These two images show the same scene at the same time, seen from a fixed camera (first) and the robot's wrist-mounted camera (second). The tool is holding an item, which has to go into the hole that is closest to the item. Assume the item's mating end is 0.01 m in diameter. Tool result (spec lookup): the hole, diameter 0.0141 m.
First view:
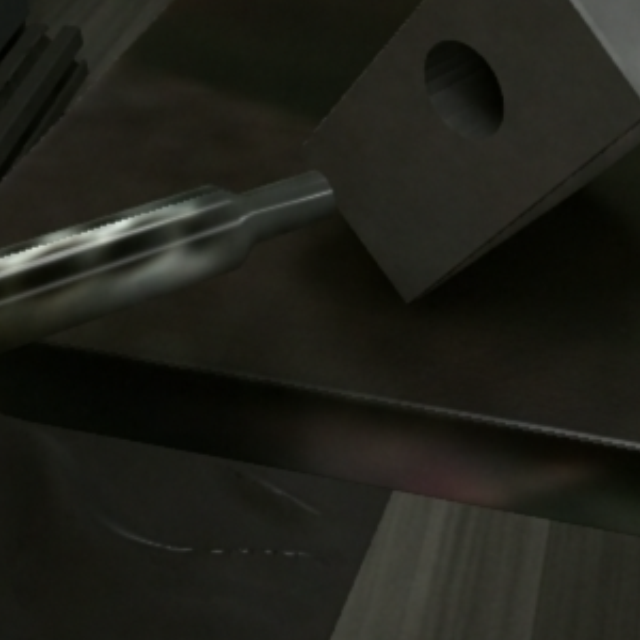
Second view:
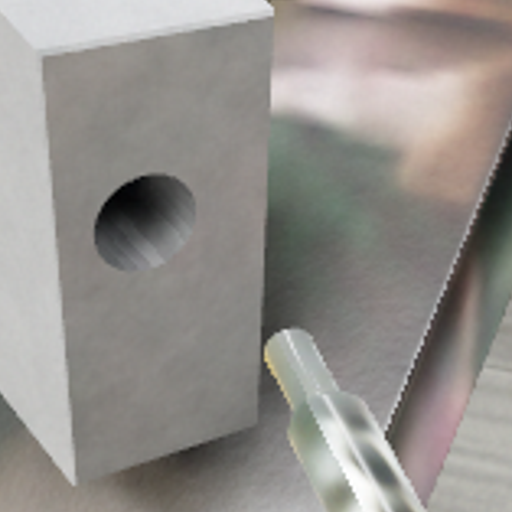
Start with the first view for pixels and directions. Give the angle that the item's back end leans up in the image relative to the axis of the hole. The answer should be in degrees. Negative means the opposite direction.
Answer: 10
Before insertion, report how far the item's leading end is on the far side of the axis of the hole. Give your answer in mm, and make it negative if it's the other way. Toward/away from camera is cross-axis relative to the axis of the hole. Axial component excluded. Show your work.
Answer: The first view: leading end at [321, 194], hole at [463, 90]
The second view: leading end at [287, 347], hole at [146, 224]
Let g be the gap along the axis, d the offset away from the first view's camera, and s the offset downward in the first view
s ≈ 2.6 mm
In the first view it looks 20.6 mm out along the axis: 0.76 g + 0.65 d - 0.01 s = 20.6
In the second view it looks 2.9 mm across the axis (right is positive): -0.69 d + 0.73 s = 2.9
Solving: g = 28.4 mm, d = -1.5 mm
Answer: -1.5
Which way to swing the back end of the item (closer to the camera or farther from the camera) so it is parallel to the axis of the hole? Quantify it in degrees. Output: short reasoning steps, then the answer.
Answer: If it were straight, the item would be seen about 57° from end-on
It's seen about 63° from end-on
Its back end leans 63 - 57 = 6° farther from the camera, so its leading end points closer to the camera
Answer: closer, 6 degrees
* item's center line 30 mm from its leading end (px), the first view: [76, 275]
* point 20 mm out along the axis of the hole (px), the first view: [354, 150]
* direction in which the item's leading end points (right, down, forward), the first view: [0.76, -0.32, 0.57]
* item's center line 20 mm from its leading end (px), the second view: [351, 466]
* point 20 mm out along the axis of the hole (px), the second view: [230, 318]
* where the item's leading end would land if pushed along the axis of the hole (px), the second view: [166, 212]
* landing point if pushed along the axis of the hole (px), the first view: [479, 104]
